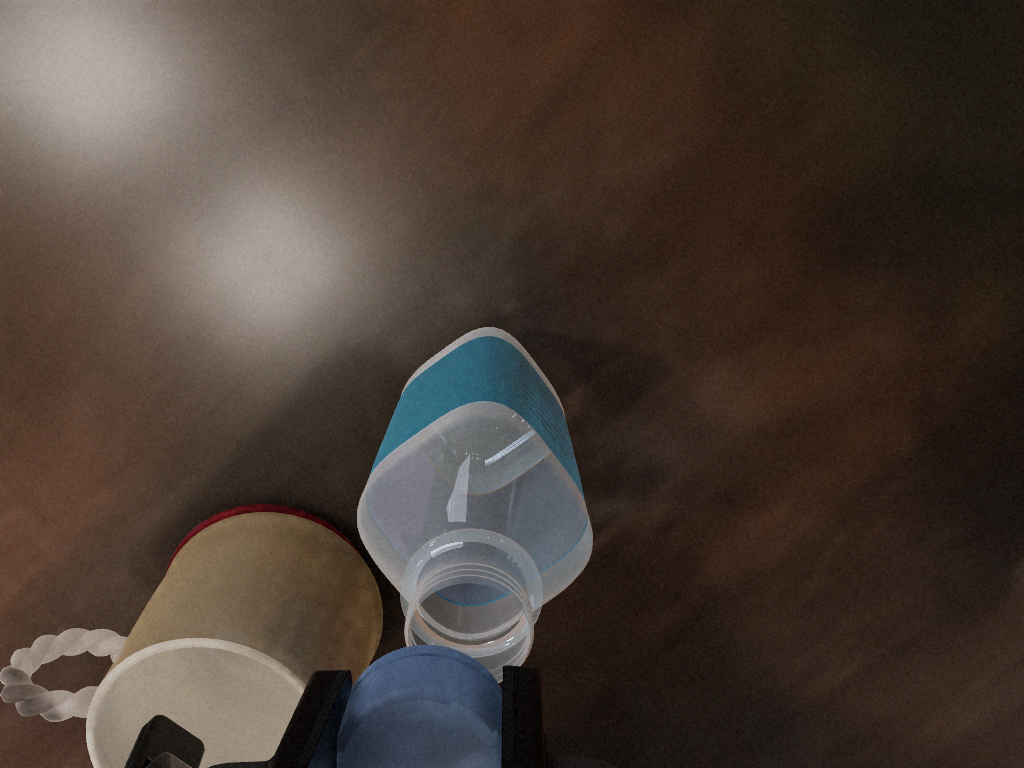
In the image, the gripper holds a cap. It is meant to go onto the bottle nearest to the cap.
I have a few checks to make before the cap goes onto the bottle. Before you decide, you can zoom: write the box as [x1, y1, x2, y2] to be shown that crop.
[300, 448, 620, 768]
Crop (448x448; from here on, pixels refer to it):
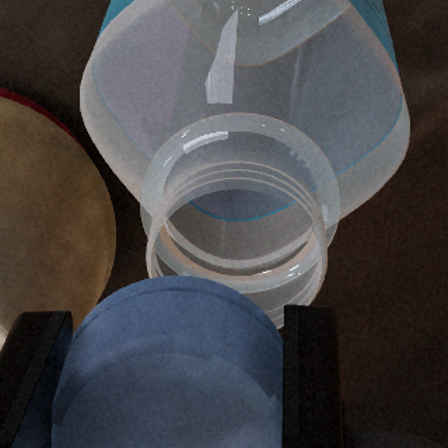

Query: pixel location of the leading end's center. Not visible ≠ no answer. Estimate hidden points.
(178, 379)

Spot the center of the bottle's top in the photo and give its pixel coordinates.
(236, 262)

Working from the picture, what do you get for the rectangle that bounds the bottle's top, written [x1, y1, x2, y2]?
[146, 181, 326, 340]

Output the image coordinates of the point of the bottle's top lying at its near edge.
(245, 181)

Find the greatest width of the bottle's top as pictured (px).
181 px

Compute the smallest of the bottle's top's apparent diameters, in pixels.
157 px

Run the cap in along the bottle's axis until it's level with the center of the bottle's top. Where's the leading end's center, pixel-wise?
(187, 301)

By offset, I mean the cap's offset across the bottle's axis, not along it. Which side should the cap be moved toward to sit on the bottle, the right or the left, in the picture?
right

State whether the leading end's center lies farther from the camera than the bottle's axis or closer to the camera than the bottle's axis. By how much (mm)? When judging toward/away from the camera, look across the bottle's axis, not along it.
farther, 7 mm

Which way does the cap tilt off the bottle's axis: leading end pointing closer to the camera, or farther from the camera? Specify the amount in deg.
farther, 6 degrees

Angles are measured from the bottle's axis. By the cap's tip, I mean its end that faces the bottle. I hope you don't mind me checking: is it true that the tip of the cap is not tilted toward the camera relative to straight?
Yes
